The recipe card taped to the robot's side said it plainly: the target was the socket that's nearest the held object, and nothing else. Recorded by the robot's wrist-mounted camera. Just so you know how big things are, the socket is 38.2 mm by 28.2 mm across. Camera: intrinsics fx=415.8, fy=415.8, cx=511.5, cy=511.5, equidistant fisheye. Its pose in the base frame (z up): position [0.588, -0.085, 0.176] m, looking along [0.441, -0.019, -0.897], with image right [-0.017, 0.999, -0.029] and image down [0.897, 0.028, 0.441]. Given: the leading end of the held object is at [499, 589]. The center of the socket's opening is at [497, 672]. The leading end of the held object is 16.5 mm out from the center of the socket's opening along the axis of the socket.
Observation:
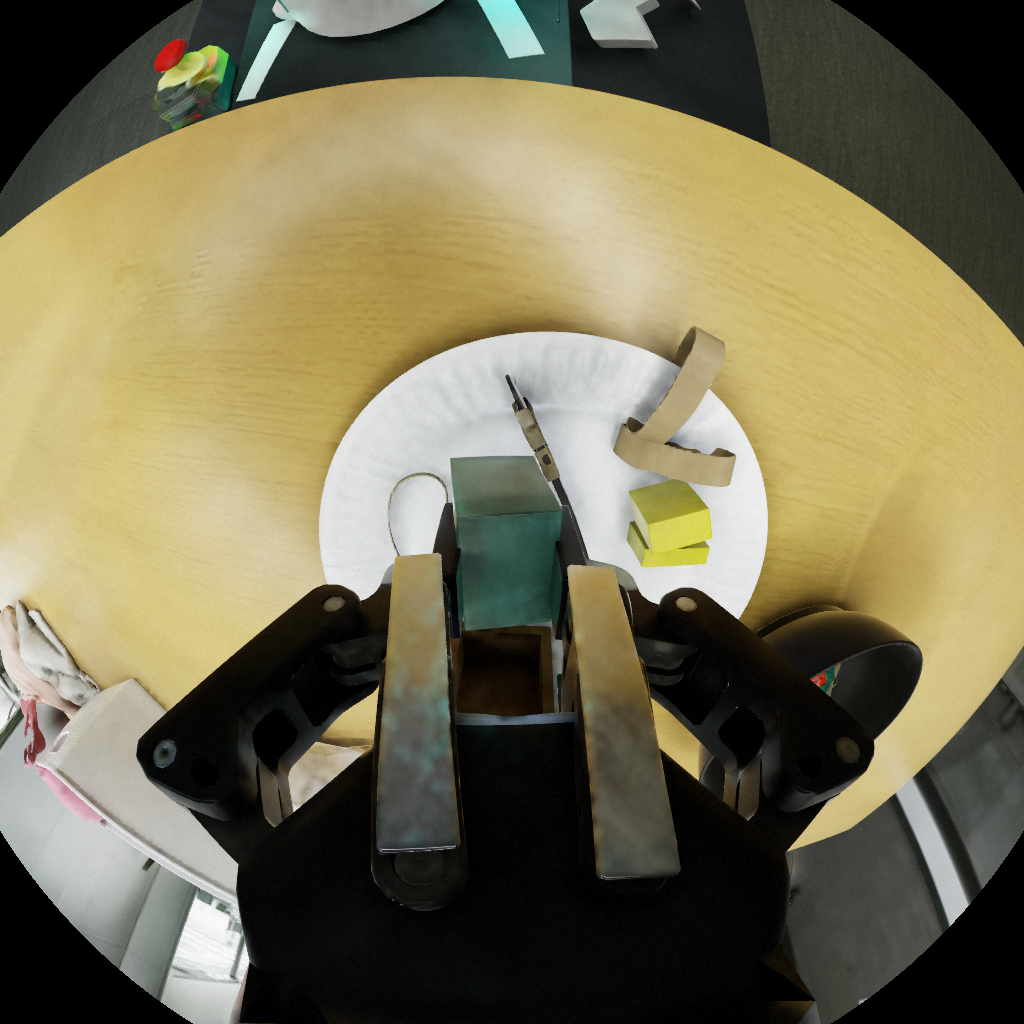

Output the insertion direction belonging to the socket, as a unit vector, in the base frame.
[1.00, 0.00, 0.00]
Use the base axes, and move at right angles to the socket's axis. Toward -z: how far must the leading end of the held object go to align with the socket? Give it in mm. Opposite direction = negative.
-22
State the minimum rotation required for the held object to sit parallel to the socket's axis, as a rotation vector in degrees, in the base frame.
[0, -3, 0]
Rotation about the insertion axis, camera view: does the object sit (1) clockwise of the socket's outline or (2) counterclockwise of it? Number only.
2
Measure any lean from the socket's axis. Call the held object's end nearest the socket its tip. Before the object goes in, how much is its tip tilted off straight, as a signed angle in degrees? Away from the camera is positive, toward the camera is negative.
+3°
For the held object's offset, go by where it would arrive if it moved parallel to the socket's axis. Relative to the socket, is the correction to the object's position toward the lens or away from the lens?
Toward the lens
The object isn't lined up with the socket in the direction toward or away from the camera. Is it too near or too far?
Too far
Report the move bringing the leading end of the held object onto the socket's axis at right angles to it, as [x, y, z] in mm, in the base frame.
[0.0, 0.5, 22.5]
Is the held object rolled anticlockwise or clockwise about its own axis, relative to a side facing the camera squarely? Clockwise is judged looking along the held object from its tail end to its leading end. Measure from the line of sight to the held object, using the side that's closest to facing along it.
Anticlockwise
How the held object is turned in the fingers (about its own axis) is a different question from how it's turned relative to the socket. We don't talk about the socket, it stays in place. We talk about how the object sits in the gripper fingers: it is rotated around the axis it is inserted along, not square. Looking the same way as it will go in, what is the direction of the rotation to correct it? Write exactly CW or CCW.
CW
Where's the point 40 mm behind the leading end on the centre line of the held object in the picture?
[500, 480]
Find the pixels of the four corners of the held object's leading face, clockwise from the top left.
[456, 560], [528, 554], [552, 624], [463, 633]
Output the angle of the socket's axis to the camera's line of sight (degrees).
42°
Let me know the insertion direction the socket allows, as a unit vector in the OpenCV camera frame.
[-0.02, 0.90, 0.44]
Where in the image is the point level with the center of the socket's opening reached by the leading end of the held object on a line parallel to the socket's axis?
[499, 626]
